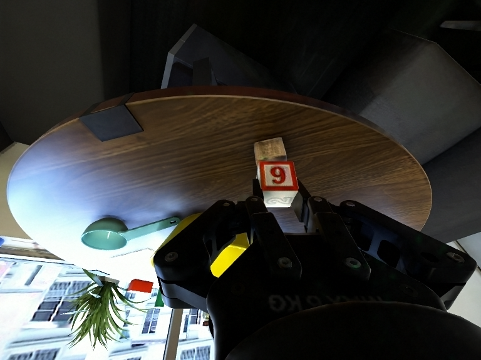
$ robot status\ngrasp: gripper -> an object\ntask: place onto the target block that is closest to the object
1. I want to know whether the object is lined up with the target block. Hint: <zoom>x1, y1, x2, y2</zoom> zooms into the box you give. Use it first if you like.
<zoom>210, 120, 310, 220</zoom>
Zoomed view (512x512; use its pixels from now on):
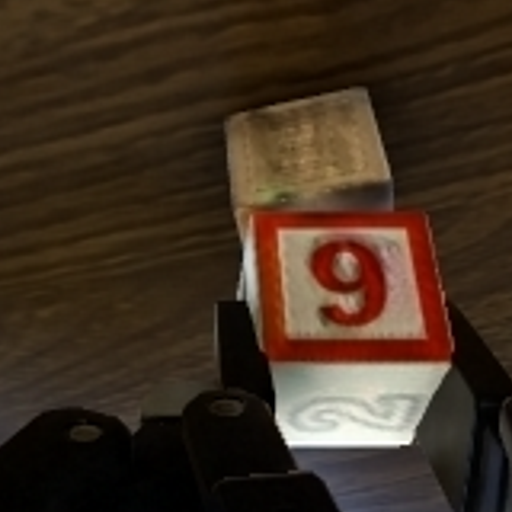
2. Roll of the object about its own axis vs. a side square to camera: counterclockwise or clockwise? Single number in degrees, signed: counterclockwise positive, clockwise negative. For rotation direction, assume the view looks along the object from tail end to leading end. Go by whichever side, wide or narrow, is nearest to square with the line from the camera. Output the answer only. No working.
-13
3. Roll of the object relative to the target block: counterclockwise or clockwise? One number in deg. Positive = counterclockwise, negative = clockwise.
-16
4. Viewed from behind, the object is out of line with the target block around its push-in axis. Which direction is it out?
Clockwise
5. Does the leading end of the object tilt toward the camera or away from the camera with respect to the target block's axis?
toward
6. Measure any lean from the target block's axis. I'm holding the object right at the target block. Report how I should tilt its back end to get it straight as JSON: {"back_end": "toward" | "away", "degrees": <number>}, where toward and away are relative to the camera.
{"back_end": "toward", "degrees": 9}
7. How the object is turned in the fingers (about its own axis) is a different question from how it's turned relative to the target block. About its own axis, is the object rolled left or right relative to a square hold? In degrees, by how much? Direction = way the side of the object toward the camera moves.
1° right
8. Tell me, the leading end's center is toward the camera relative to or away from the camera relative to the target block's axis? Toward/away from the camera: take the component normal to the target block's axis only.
toward
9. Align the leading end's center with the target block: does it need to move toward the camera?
no
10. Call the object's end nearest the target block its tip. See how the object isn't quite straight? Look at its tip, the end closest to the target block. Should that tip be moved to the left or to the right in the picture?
Left
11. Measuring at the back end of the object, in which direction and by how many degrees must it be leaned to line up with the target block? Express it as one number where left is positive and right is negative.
-3°
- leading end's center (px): [324, 261]
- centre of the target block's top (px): [321, 250]
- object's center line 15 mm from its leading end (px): [332, 332]
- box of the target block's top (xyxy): [230, 177, 404, 313]
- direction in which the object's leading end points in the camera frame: [0.00, -0.84, 0.54]
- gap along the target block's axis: 7 mm
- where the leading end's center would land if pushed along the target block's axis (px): [319, 234]
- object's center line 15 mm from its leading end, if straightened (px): [335, 324]
